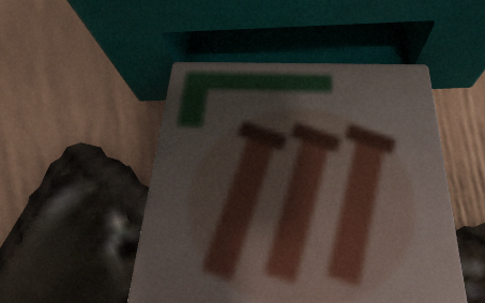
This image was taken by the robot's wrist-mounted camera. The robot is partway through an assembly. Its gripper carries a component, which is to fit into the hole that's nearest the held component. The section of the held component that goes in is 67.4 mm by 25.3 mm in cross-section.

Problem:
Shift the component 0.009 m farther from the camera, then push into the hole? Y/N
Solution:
No. That move goes the wrong way. Swing the component's back end 3° right, pivoting on its leading end. Move the component 0.009 m closer to the camera. Then push it straight in.
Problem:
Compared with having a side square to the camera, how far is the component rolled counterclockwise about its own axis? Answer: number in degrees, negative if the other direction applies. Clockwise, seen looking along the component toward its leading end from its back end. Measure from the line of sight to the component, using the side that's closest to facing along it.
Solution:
0
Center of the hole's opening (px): (297, 55)
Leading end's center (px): (298, 85)
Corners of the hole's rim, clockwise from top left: (160, 32), (436, 20), (410, 74), (184, 83)
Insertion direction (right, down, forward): [-0.03, -0.88, 0.47]
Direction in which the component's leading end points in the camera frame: [0.03, -0.87, 0.48]
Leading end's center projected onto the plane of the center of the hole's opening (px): (297, 72)
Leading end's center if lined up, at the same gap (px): (297, 69)
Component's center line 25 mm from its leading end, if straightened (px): (302, 169)
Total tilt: 4°
